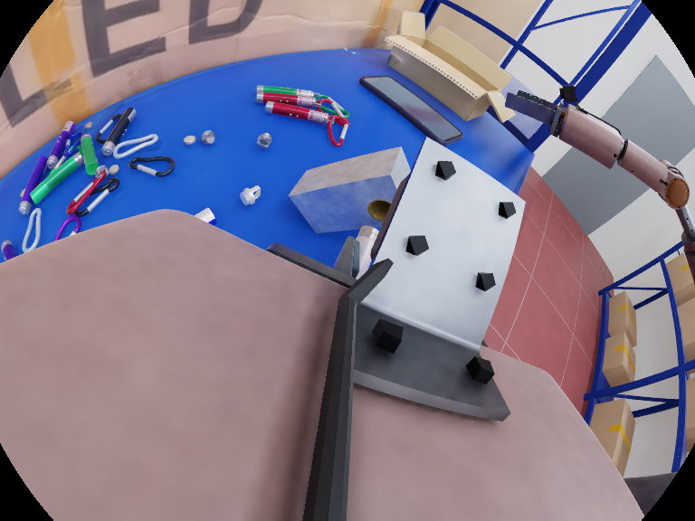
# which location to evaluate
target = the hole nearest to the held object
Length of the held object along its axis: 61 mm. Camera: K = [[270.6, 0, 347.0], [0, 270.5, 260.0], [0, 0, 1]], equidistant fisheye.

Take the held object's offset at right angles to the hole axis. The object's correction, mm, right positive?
2.4 mm
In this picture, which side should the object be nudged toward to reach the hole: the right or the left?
It should be nudged toward the right.
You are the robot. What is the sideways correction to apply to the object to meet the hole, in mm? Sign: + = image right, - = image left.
+2.4 mm
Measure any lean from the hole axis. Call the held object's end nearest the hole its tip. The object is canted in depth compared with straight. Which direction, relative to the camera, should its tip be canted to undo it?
Away from the camera
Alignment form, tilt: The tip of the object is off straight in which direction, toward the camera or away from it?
The tip is off straight by 13° toward the camera.
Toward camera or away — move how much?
10.0 mm toward the camera.
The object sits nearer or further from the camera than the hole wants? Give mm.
Further, 10.0 mm.
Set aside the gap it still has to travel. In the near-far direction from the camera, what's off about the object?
It's too far from the camera.
